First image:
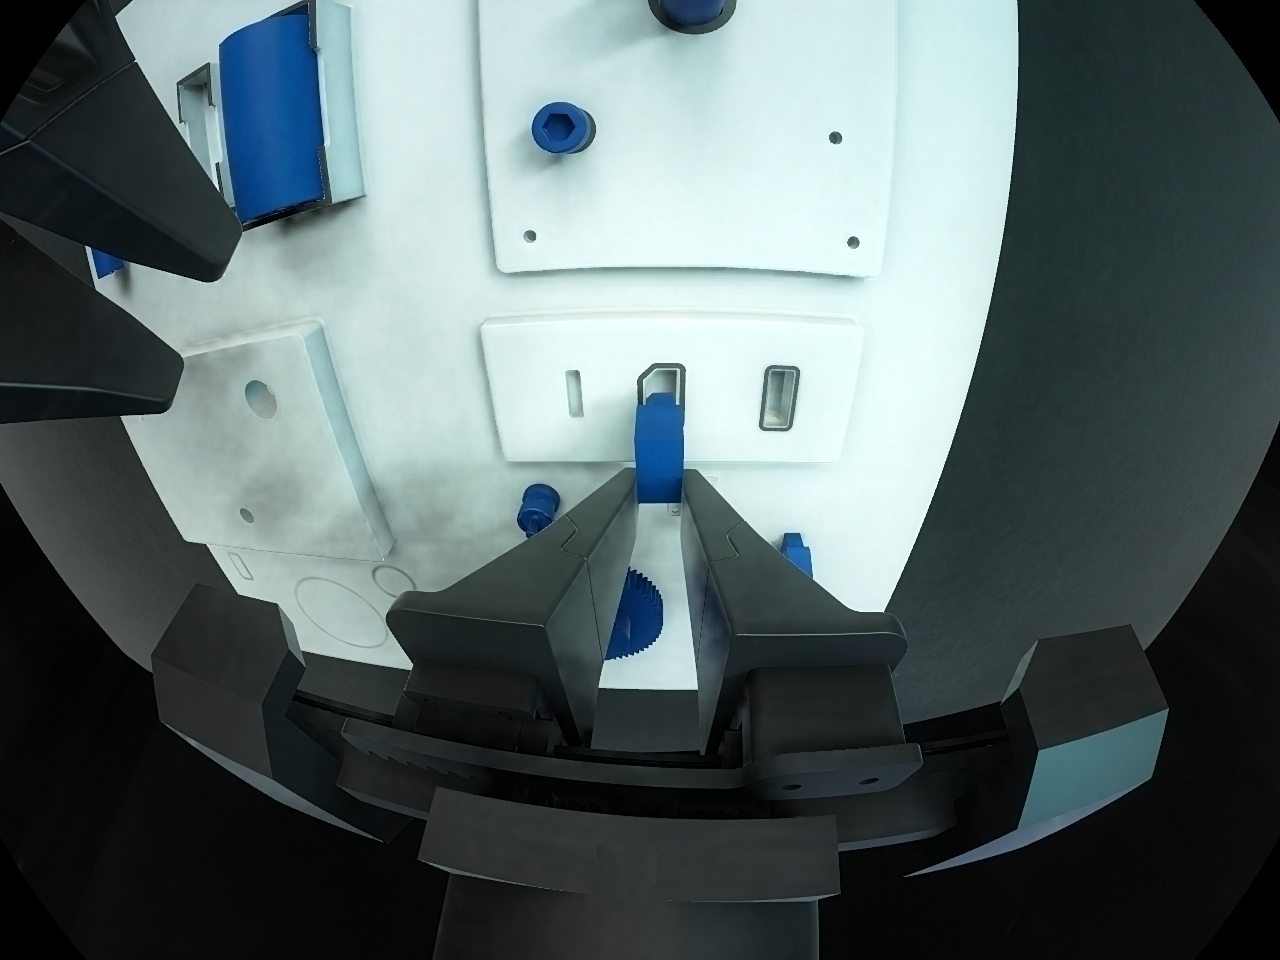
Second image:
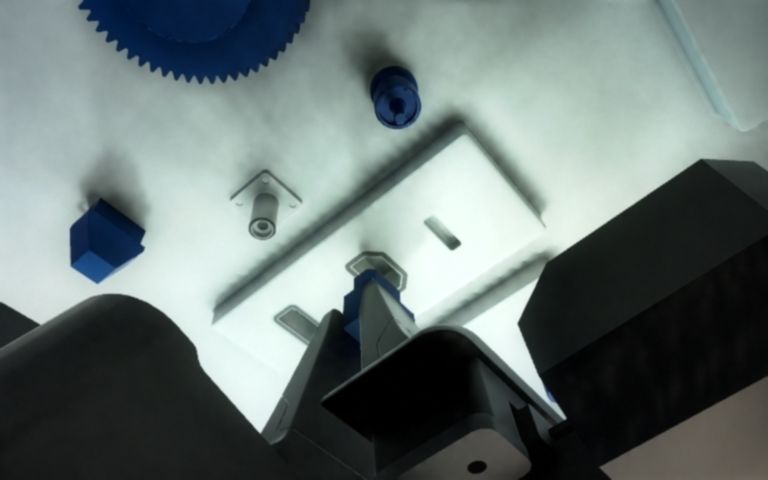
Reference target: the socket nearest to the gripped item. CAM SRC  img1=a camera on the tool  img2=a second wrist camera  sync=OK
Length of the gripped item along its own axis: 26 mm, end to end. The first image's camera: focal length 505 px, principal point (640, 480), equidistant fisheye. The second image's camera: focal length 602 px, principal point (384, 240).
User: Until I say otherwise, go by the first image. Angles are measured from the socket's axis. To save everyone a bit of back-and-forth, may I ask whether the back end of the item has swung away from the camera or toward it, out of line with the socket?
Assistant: Away

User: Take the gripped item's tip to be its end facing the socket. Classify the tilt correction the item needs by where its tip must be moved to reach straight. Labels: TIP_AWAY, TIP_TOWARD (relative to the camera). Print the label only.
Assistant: TIP_AWAY

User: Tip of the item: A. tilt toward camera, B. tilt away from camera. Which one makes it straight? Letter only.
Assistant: B

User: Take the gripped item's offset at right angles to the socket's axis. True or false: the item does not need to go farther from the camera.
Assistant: True

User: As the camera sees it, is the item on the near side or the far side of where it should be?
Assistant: the far side
